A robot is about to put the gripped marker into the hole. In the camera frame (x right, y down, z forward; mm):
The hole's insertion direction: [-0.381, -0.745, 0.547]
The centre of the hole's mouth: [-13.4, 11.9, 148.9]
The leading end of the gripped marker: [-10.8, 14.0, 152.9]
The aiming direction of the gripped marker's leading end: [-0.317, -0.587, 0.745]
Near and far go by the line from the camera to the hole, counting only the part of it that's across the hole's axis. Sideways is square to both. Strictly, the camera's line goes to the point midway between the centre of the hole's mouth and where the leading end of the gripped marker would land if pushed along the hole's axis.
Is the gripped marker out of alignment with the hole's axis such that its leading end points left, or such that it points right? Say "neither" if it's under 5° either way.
neither

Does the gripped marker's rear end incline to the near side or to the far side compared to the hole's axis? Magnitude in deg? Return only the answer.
near side, 14.9°

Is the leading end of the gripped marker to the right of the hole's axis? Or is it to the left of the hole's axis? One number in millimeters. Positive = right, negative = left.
2.0

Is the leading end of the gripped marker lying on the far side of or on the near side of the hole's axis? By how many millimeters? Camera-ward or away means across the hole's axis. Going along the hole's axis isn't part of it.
far side, 4.8 mm
